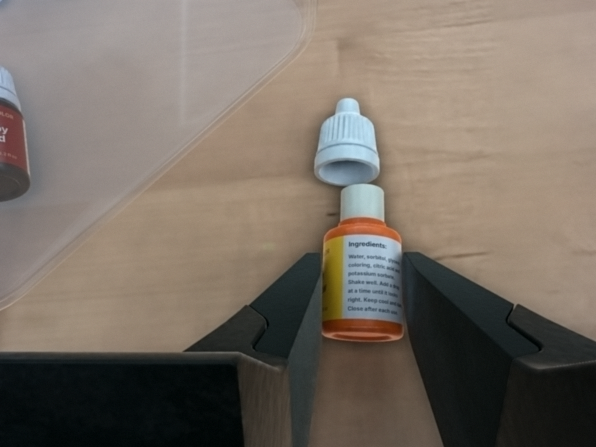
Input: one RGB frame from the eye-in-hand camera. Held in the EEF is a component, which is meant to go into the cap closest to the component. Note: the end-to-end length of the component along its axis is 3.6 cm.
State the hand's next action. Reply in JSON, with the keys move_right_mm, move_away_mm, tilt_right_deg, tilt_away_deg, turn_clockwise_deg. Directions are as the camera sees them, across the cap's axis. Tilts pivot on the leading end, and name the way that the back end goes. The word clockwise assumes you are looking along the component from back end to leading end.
{"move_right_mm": -4.1, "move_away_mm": 1.8, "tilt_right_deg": 0, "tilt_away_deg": 1, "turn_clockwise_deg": 0}
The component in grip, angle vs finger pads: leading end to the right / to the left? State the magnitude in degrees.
Right, 3 deg
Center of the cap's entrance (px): (346, 173)
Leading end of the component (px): (362, 193)
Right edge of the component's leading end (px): (383, 193)
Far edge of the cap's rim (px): (346, 184)
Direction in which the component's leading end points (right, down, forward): [0.05, -0.94, 0.35]
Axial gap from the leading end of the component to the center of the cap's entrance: 6 mm
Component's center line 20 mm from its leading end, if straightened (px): (361, 269)
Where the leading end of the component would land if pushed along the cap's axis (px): (362, 170)
